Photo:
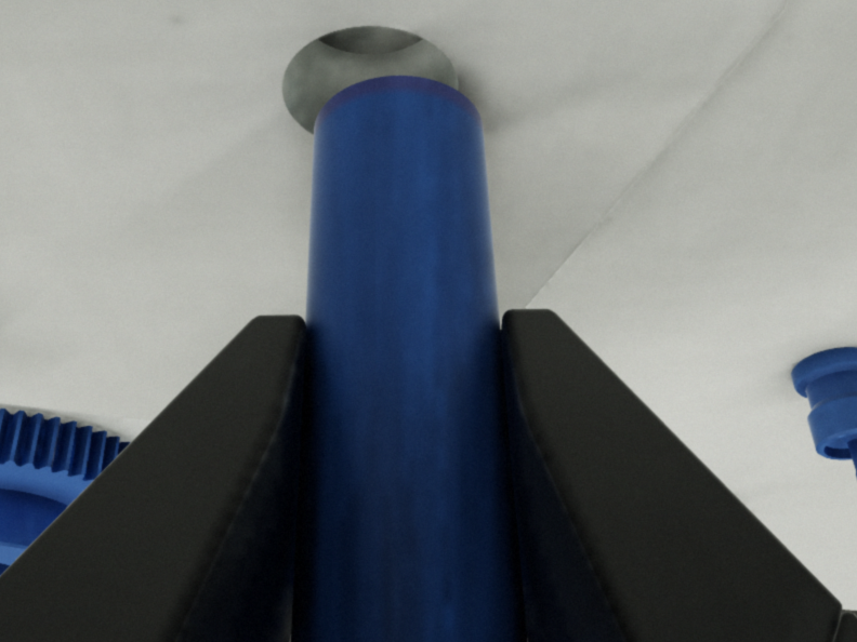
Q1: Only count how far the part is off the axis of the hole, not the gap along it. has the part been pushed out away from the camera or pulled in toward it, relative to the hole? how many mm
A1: pushed out away from the camera, 1.6 mm

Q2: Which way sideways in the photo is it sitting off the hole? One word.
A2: right

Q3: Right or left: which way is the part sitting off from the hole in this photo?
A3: right

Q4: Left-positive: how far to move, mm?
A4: 2.6 mm
